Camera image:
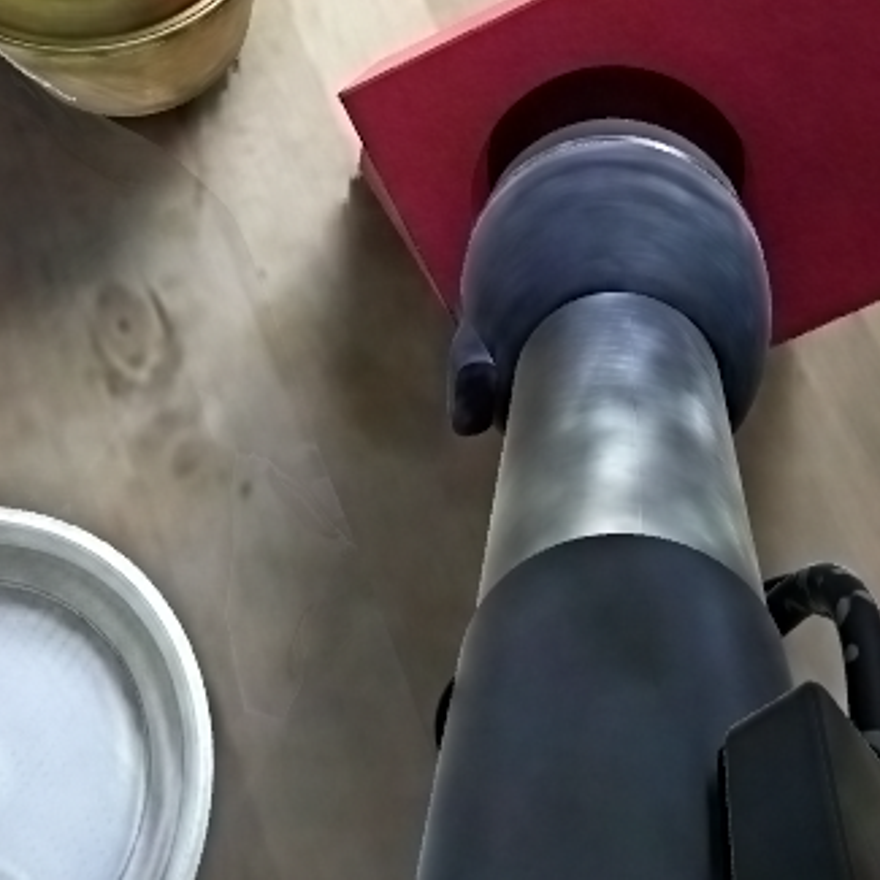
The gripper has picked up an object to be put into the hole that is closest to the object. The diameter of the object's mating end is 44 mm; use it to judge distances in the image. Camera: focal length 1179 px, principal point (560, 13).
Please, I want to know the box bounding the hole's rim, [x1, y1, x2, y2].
[470, 65, 759, 342]
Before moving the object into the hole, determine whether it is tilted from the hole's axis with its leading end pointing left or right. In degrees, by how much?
1° left
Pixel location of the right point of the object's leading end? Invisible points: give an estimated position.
(750, 251)
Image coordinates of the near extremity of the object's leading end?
(618, 115)
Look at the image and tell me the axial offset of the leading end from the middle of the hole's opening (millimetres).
9.5
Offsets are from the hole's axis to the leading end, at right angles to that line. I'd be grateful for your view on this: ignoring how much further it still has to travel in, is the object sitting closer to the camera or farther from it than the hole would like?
farther
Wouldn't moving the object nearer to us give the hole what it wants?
Yes
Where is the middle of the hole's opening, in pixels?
(614, 207)
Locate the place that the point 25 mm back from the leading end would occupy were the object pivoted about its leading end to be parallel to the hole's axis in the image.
(612, 307)
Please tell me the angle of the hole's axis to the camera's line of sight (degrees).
17
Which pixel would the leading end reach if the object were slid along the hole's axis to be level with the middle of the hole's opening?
(614, 228)
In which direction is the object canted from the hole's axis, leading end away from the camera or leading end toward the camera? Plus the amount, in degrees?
2° toward
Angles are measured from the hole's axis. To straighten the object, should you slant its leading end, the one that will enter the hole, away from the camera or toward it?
away
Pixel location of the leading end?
(614, 247)
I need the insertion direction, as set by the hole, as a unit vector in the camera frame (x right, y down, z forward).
[0.05, -0.13, 0.99]
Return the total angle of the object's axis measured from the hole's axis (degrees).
3
